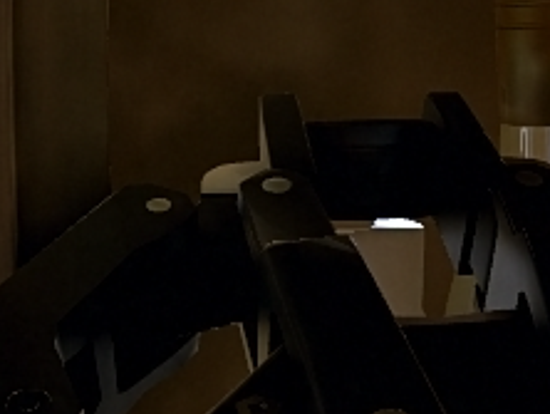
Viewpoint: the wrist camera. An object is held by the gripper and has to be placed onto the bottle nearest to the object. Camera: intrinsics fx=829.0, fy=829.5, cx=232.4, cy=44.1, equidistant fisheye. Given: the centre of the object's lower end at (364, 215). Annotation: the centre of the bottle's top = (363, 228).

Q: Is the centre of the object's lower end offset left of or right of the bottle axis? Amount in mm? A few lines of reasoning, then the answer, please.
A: Lower end at (364, 215), bottle at (363, 228)
Gap along the axis ≈ 2.6 mm
Pushed straight on, it lands at (364, 228)
Its miss has a component of 1.6 px right
Scale that way ≈ 4.92 px/mm
Offset = 1.6 / 4.92 = 0.3 mm
=> 0.3 mm right

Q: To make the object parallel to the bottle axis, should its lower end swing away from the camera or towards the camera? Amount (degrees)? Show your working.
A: If it were straight, the object would be seen about 78° from end-on
It's seen about 86° from end-on
Its top leans 86 - 78 = 8° away from the camera, so its lower end points towards the camera
=> 8° away

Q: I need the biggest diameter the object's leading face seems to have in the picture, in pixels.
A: 147

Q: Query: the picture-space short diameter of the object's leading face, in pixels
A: 10

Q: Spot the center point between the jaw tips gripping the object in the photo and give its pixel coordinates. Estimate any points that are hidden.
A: (358, 137)

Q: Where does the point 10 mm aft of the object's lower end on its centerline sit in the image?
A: (364, 166)

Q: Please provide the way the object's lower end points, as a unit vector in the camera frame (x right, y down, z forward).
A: [0.00, 0.99, -0.14]

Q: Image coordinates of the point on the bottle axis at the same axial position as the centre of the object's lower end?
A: (363, 215)

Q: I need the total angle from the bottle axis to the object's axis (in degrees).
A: 8
